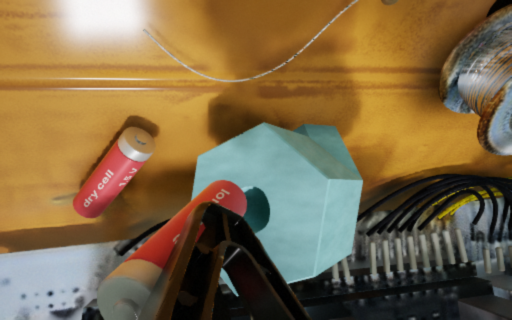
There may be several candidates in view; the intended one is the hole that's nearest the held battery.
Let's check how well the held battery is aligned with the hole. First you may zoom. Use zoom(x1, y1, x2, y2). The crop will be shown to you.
zoom(0, 40, 280, 320)
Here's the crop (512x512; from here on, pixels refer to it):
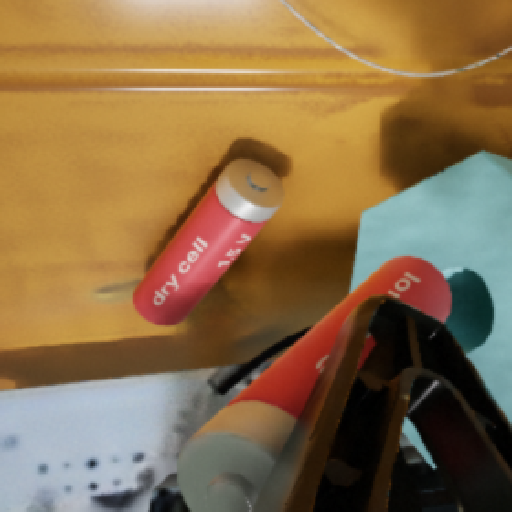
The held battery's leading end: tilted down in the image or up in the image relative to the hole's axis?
up
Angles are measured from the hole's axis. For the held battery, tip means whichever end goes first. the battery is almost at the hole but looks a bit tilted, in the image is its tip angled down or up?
its tip is angled up.
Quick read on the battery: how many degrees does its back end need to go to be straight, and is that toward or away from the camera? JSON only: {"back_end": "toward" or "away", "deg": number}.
{"back_end": "away", "deg": 11}
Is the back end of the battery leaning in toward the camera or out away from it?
toward
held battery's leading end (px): (413, 292)
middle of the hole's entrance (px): (455, 310)
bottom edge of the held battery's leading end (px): (423, 331)
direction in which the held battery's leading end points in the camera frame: [0.27, -0.29, 0.92]
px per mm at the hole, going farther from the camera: 4.6
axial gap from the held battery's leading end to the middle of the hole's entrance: 12.0 mm
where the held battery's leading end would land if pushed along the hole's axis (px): (450, 290)
